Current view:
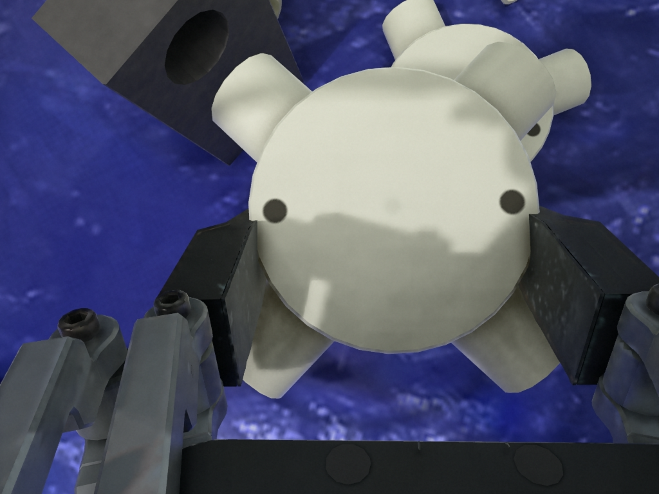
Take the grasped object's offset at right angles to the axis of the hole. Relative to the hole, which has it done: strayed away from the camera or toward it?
toward
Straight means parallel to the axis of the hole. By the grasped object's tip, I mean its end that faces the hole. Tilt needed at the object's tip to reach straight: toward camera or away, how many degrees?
Away, 2°
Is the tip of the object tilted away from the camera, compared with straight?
No
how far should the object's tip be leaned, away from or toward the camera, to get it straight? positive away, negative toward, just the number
+2°
